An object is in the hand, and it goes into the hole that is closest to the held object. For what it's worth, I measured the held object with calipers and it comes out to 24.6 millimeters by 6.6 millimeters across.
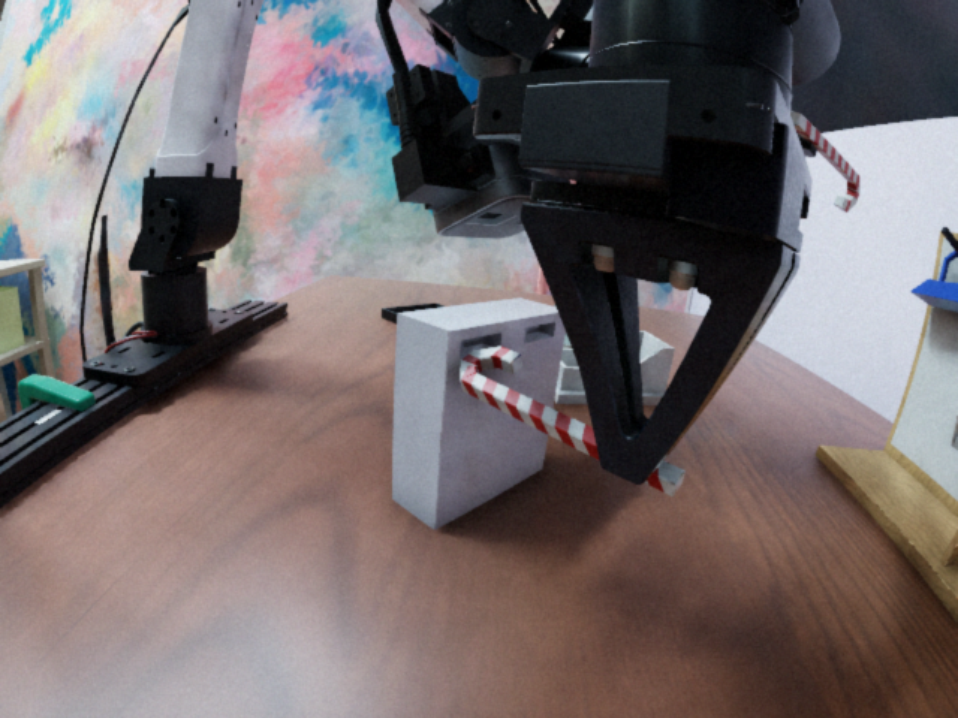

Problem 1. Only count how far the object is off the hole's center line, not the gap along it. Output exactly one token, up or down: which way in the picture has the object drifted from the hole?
down
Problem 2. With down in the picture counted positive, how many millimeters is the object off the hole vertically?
8.2 mm
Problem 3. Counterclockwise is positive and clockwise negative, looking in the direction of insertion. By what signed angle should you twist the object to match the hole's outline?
-25°
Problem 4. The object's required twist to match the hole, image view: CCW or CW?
CW
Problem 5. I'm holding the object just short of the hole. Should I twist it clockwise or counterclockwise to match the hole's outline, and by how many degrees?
Clockwise, 25 degrees.
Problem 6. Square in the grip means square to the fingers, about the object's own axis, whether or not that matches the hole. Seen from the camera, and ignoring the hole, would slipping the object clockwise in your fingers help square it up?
Yes
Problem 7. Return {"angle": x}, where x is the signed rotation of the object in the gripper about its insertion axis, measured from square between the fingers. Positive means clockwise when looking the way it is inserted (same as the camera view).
{"angle": -25}
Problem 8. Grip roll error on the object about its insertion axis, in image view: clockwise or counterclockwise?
counterclockwise
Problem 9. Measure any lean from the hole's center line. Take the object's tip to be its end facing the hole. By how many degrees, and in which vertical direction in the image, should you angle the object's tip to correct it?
3° down
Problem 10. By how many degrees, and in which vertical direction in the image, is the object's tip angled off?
3° up
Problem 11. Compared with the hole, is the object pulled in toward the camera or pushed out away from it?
Pulled in
